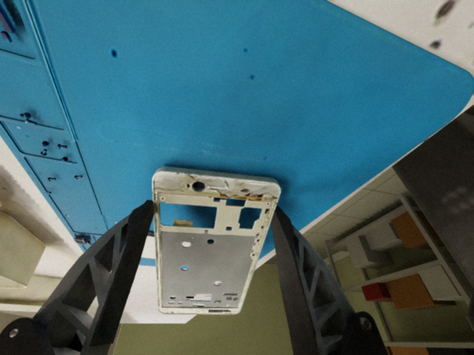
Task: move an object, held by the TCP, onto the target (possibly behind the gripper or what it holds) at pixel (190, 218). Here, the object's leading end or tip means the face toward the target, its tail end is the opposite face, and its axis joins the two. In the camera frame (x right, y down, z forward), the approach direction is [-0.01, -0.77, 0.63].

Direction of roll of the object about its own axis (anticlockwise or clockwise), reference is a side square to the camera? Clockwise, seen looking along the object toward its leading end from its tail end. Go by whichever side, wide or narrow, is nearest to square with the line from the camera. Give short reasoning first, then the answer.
Across its leading end, its midline runs from (157, 253) to (255, 258)
Square to the camera, that would run from (157, 255) to (256, 256)
So it's rolled about 4° clockwise
Answer: Clockwise

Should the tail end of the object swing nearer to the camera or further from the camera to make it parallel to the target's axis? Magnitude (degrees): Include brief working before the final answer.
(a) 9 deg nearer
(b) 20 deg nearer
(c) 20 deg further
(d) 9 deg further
If it were straight, the object would be seen about 72° from end-on
It's seen about 52° from end-on
Its tail end leans 72 - 52 = 20° nearer to the camera, so its leading end points further from the camera
Answer: c

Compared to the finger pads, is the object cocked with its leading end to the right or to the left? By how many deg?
Hard to tell from this view: somewhere between 11 deg left and 21 deg right. A closer look or another angle would help.

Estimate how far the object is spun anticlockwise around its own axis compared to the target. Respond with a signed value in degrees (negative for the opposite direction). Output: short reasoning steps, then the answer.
Across its leading end, its midline runs from (157, 253) to (255, 258)
Matched to the target, that would run from (158, 248) to (253, 262)
So it's rolled about 9° anticlockwise
Answer: +9

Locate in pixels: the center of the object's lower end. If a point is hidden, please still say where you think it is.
(208, 256)

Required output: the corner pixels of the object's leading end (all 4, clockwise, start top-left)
(154, 164), (281, 178), (239, 308), (159, 307)

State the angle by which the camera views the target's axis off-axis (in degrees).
63 deg

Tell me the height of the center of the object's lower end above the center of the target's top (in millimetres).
29.0 mm

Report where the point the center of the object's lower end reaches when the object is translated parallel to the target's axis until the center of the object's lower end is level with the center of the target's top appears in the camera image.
(211, 221)

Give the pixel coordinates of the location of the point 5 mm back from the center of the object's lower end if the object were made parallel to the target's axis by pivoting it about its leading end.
(208, 262)

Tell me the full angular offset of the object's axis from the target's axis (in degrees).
21 deg
